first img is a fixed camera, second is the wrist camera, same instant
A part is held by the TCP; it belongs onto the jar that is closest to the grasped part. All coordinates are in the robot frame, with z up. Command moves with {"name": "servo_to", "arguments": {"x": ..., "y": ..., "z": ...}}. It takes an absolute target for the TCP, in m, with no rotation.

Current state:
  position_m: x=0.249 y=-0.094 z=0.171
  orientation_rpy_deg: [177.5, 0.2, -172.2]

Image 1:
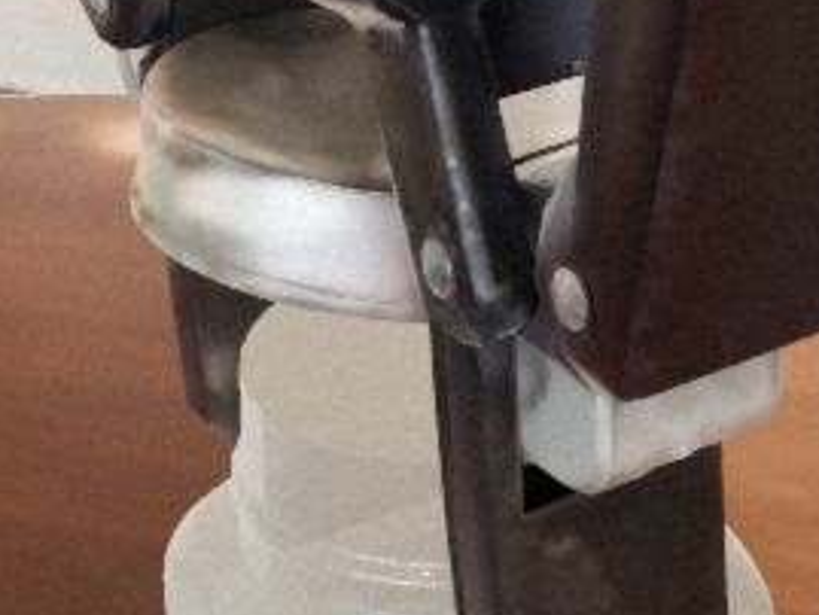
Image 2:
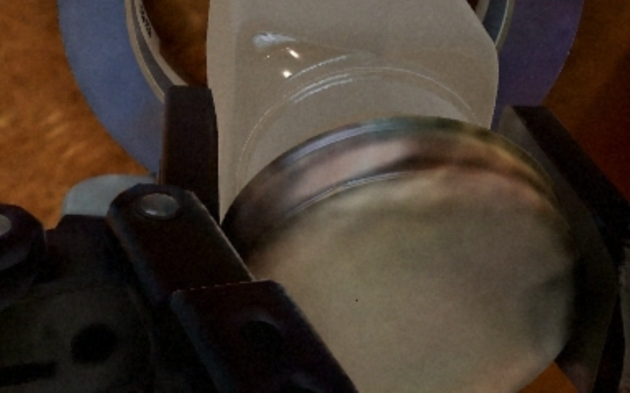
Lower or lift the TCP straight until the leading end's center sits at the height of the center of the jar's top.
{"name": "servo_to", "arguments": {"x": 0.249, "y": -0.094, "z": 0.156}}
